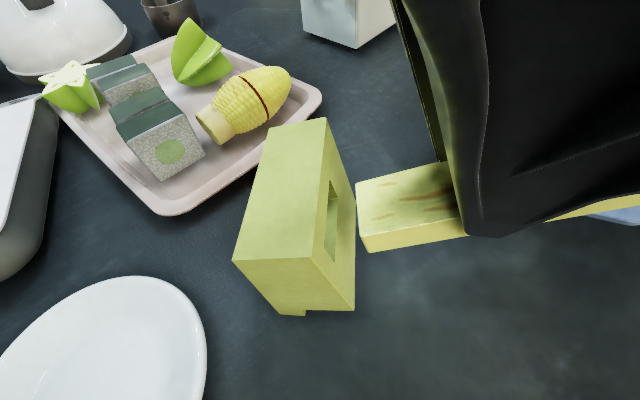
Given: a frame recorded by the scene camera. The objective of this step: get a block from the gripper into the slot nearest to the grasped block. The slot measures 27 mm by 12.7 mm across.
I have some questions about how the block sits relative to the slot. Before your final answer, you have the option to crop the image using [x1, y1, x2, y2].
[300, 140, 490, 330]
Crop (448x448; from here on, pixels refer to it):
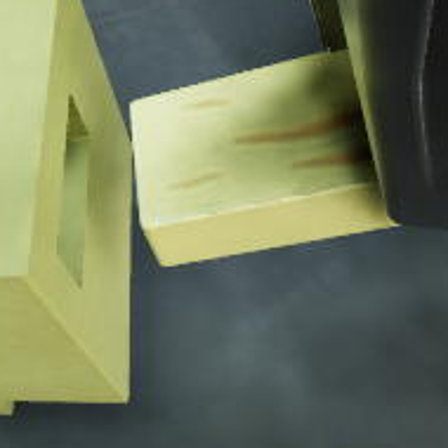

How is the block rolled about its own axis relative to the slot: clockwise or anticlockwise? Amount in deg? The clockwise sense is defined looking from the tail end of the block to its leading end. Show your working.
Across its leading end, its midline runs from (137, 122) to (149, 249)
Matched to the slot, that would run from (134, 117) to (152, 254)
So it's rolled about 7° clockwise
Answer: Clockwise, 7 deg

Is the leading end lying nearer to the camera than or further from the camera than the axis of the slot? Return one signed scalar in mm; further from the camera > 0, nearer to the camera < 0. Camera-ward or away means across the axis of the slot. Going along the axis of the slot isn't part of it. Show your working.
Leading end at (142, 180), slot at (75, 187)
Gap along the axis ≈ 9.1 mm
Pushed straight in, it lands at (85, 185)
Its miss has a component of 10.1 px further from the camera
Scale that way ≈ 1.62 px/mm
Offset = 10.1 / 1.62 = 6.2 mm
Answer: 6.2

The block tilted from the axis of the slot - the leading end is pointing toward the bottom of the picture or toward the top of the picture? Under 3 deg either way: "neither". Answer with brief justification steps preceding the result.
Leading end at (142, 180)
30 mm back along its center line: (350, 135)
If it were straight, that would be at (355, 162)
The difference has a component of 27.8 px toward the top of the picture
At about 7.13 px/mm, that's 27.8 / 7.13 = 3.9 mm
Its tail end leans asin(3.9 / 30) = 7° that way, so its leading end points toward the bottom of the picture
Answer: Down

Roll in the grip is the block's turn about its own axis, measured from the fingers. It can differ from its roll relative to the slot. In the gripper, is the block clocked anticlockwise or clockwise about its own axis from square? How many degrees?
Clockwise, 8 deg

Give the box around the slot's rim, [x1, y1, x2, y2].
[56, 91, 90, 290]

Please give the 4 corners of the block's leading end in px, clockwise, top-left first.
(128, 100), (145, 143), (159, 269), (139, 228)

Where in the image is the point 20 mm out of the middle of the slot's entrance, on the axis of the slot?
(213, 176)

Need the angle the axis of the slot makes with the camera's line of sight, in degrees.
75 deg

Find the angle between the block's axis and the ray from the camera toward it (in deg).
81 deg

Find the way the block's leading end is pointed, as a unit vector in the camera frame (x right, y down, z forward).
[-0.93, 0.23, 0.29]

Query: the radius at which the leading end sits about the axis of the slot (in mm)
6.2 mm
